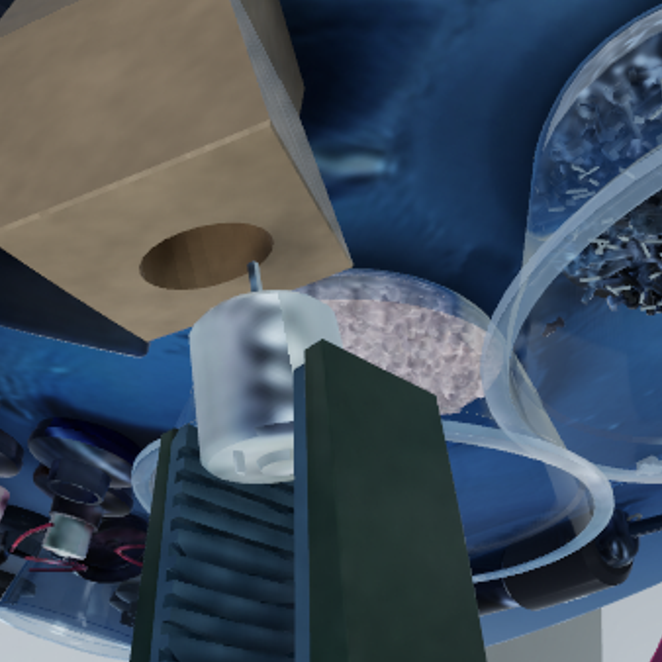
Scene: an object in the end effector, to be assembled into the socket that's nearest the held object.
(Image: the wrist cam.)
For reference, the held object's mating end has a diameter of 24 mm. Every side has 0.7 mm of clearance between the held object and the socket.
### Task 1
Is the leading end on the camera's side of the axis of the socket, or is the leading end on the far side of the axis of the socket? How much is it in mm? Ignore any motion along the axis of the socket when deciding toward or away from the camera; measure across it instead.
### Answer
7.0 mm to the camera's side
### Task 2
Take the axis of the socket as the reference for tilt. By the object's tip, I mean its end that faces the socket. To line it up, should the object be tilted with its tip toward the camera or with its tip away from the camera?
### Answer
Tilt it 9.9° with its tip toward the camera.
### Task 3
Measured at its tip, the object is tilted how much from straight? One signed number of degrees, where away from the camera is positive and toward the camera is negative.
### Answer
+9.9°
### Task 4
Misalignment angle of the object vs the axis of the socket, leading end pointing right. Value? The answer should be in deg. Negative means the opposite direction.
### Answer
6.2
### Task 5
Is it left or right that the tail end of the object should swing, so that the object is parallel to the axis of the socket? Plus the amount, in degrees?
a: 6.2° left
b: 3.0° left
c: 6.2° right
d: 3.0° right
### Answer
c
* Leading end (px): (252, 264)
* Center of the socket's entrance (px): (207, 258)
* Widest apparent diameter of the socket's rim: 138 px
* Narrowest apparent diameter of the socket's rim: 61 px
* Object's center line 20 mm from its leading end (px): (268, 365)
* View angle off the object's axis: 55.0°
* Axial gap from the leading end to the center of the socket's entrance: 6.7 mm
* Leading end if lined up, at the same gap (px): (215, 290)
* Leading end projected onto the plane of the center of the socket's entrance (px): (243, 231)
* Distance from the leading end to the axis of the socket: 10.3 mm
